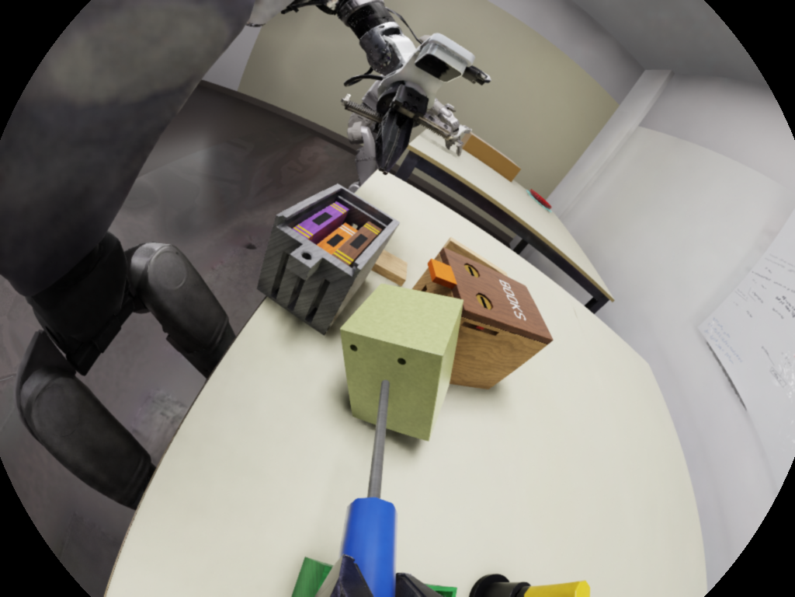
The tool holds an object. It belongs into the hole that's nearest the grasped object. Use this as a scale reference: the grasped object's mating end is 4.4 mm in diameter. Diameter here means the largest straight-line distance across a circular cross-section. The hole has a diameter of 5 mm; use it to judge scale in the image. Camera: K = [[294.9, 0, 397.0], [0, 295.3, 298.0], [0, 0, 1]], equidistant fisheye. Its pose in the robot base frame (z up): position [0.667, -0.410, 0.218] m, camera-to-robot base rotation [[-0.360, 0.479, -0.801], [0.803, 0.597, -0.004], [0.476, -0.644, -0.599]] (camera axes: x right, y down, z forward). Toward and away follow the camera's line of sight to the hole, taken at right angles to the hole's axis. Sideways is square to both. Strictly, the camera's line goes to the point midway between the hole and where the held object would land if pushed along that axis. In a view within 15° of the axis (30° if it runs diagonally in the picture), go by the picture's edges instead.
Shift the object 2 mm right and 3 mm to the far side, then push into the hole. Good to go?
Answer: No. That move goes the wrong way. Tilt the object's back end 13.1° left and 20.0° to the far side, pivoting on its leading end. Move the object 2 mm right and 3 mm to the near side. Then guide it straight in.
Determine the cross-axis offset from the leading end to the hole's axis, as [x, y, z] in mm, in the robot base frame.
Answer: [0.0, 1.7, 3.2]
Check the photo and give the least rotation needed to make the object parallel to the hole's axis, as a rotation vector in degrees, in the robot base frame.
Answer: [0, 22, -10]
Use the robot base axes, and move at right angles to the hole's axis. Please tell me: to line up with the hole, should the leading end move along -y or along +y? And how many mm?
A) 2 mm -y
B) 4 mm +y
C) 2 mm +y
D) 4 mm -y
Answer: C
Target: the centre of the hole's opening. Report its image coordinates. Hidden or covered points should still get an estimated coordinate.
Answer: [401, 361]
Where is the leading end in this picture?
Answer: [385, 381]
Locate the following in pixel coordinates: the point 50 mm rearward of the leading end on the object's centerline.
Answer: [378, 450]
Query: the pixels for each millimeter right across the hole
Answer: 1.8
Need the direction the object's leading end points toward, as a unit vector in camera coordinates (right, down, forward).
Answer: [0.02, -0.30, 0.95]
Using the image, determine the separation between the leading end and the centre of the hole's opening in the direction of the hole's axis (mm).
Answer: 16 mm
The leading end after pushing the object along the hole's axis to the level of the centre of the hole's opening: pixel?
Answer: [396, 362]
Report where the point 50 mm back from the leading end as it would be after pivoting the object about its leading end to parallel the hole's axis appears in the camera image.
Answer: [340, 457]
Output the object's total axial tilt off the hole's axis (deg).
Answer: 23.8°
